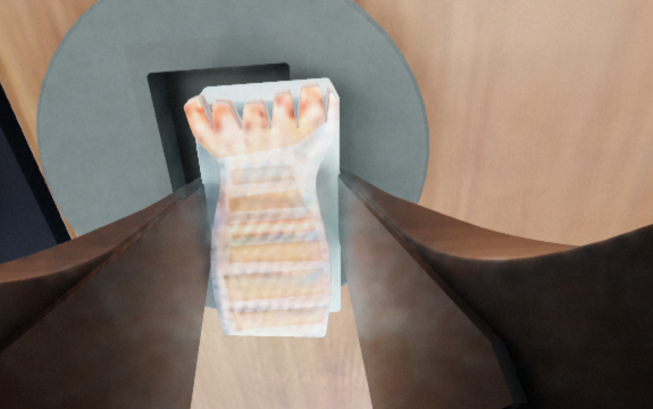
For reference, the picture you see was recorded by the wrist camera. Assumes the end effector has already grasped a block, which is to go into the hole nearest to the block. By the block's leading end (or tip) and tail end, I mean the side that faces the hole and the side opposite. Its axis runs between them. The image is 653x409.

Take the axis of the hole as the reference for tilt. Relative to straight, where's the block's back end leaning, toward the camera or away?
It's leaning toward the camera.
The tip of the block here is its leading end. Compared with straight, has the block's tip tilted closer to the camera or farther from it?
Farther from the camera.
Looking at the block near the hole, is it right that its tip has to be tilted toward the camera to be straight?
Yes
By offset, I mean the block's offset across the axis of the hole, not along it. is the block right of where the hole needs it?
yes
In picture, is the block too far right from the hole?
Yes
